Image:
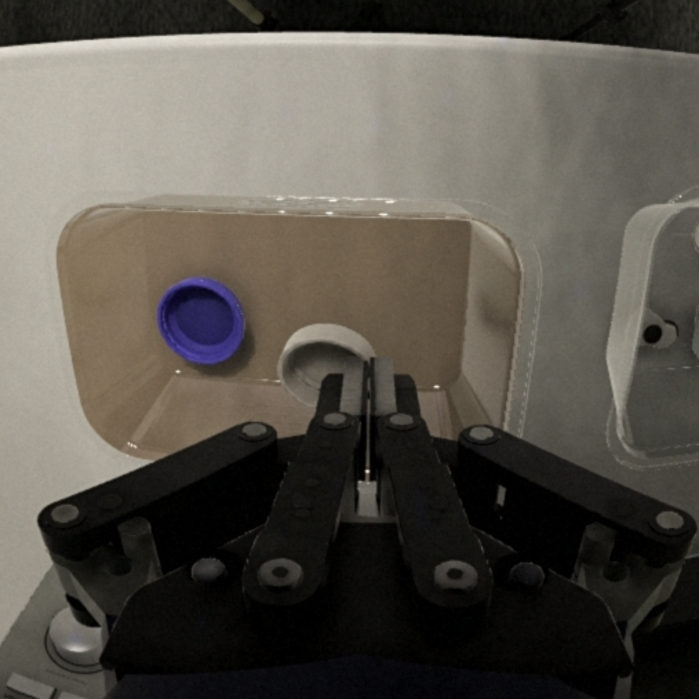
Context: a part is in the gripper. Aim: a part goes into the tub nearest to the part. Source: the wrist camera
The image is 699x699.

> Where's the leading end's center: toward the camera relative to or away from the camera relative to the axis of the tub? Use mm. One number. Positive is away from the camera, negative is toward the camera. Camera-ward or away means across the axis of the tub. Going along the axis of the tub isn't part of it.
-10.3
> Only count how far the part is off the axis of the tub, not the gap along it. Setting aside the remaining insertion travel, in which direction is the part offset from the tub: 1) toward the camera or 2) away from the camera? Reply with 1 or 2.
1
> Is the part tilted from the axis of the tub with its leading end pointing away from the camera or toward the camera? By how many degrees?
Toward, 12°
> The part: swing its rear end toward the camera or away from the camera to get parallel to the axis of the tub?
Toward
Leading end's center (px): (330, 360)
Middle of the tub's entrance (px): (275, 360)
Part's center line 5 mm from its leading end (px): (328, 370)
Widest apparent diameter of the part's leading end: 94 px
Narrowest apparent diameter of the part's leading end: 71 px
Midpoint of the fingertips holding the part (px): (369, 385)
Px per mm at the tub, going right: 3.0
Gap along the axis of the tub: 6.8 mm
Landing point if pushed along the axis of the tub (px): (332, 351)
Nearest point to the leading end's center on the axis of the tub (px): (271, 370)
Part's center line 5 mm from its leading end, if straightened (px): (328, 368)
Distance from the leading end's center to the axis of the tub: 20.1 mm
